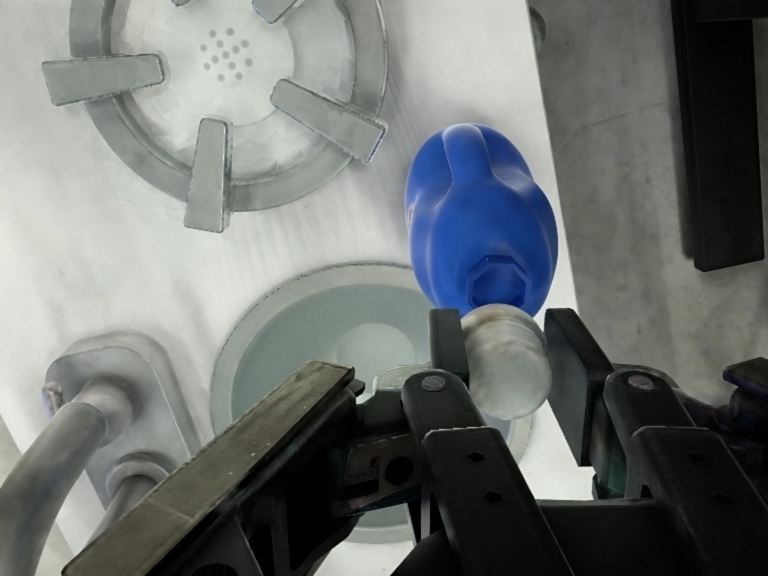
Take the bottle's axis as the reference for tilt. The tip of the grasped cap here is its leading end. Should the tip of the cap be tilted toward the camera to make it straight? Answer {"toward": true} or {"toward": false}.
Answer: {"toward": true}

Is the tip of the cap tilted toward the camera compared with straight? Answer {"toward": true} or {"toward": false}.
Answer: {"toward": false}

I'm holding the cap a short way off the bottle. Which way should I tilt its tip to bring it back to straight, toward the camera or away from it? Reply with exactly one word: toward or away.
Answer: toward

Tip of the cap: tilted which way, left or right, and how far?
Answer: 3° to the left

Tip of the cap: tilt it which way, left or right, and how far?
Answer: 3° to the right

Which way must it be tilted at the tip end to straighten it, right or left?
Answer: right

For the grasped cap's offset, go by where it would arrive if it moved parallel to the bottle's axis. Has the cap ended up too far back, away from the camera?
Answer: Yes

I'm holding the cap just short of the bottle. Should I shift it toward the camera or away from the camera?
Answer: I should shift it toward the camera.

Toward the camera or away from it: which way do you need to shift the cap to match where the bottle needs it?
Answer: Toward

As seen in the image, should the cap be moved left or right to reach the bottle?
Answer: Right

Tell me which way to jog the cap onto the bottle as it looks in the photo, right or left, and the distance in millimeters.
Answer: Right, 5.6 millimeters

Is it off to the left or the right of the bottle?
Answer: left
